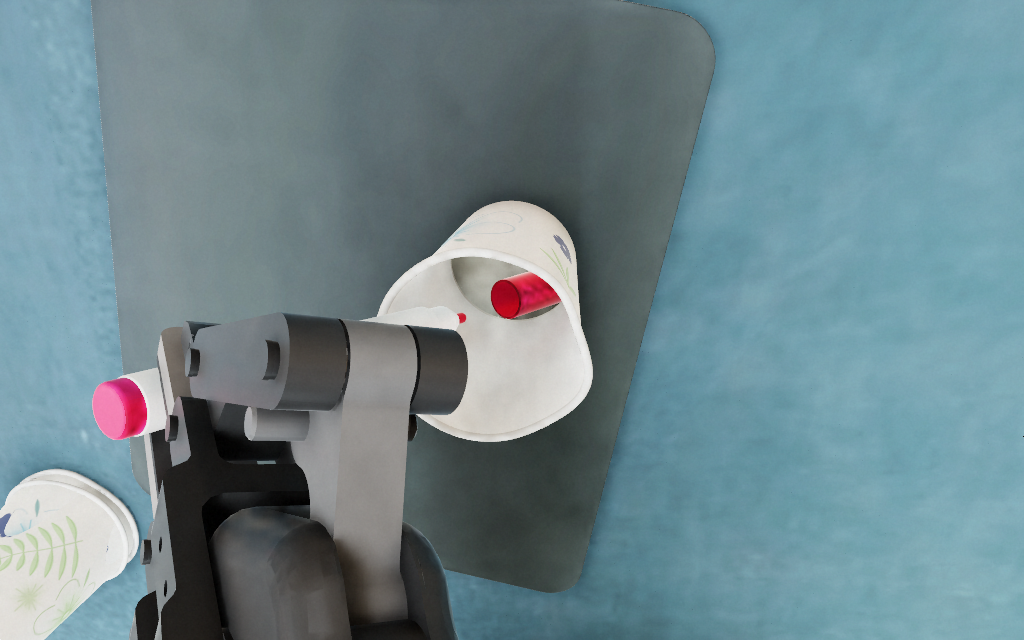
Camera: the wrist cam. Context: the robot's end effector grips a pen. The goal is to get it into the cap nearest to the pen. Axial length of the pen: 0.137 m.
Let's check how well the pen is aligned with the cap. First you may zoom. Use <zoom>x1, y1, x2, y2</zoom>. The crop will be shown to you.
<zoom>410, 230, 560, 380</zoom>
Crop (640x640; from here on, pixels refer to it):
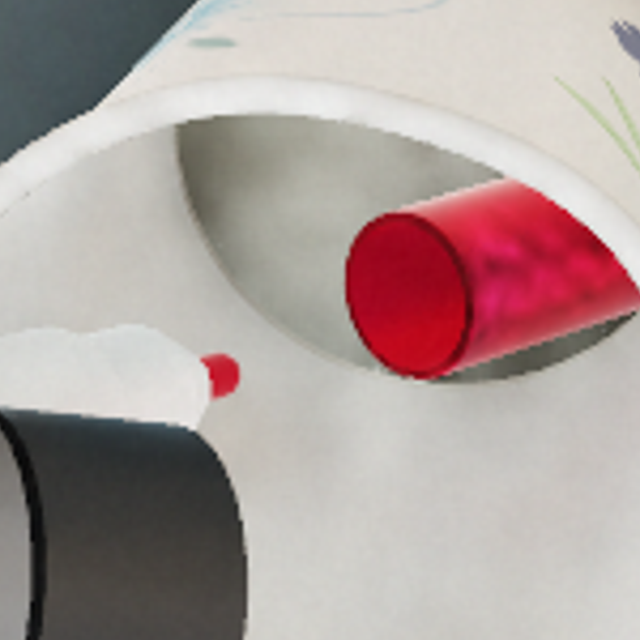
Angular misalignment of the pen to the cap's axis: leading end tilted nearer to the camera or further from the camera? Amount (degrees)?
11° further
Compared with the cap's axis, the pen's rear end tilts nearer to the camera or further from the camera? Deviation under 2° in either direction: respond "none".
nearer
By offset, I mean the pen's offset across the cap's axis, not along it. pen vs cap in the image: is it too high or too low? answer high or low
low
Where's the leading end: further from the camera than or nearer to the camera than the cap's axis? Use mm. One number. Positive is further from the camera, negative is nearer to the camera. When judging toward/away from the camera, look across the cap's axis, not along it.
+1.1
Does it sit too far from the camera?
Yes.
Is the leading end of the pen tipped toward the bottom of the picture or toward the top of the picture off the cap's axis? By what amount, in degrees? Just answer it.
2° down
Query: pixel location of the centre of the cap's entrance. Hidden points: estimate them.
[406, 296]
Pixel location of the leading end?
[228, 372]
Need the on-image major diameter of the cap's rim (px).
150
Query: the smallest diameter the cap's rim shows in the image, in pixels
110
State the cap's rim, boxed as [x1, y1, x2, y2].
[350, 222, 464, 369]
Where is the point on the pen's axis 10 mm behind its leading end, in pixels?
[160, 390]
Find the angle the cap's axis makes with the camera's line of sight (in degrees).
43
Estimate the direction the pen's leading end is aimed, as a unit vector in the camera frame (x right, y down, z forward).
[0.51, -0.15, 0.85]
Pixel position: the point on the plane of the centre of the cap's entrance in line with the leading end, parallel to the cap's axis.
[403, 316]
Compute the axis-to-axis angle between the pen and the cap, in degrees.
11
